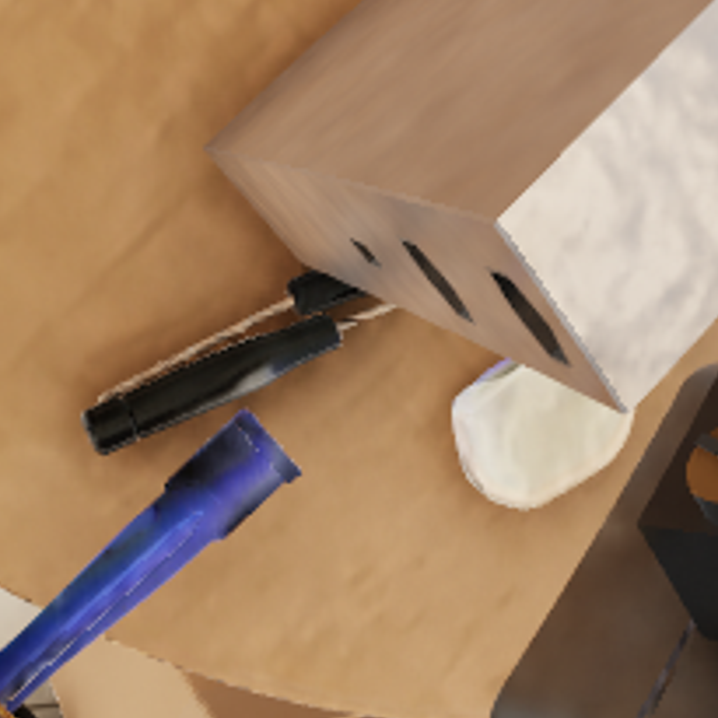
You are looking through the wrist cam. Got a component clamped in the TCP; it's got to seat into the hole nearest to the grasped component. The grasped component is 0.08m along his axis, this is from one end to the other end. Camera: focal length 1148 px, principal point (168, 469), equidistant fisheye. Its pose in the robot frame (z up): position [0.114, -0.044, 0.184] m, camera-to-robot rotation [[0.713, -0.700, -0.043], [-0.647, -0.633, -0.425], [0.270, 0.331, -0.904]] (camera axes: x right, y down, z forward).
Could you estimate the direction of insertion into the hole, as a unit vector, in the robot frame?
[1.00, 0.00, 0.00]
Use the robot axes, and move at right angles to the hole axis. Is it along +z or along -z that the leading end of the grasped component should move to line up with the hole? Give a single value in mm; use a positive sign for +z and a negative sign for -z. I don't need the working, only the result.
+6.5
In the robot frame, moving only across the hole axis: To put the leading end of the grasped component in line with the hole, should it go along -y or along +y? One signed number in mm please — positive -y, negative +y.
-3.0
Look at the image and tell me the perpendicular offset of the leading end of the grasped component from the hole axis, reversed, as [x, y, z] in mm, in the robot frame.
[0.0, 3.0, 6.5]
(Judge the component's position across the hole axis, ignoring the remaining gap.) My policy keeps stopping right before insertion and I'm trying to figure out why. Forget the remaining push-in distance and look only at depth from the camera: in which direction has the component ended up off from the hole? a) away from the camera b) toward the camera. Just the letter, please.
a
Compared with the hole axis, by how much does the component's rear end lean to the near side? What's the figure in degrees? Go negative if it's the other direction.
+1
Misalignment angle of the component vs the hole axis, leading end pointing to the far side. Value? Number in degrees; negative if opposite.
+1
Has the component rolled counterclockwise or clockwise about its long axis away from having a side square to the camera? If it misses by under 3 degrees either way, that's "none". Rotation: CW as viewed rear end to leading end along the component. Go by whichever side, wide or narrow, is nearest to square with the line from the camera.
Clockwise
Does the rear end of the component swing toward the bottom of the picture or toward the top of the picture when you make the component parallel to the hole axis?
Down
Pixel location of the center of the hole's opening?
(438, 281)
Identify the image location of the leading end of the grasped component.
(274, 439)
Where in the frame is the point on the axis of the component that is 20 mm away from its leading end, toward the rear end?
(156, 547)
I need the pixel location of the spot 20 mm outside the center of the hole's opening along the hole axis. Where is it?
(322, 396)
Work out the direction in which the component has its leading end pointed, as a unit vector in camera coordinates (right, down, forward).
[0.74, -0.68, -0.03]
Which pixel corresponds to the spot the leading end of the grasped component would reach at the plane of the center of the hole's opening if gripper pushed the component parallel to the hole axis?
(427, 288)
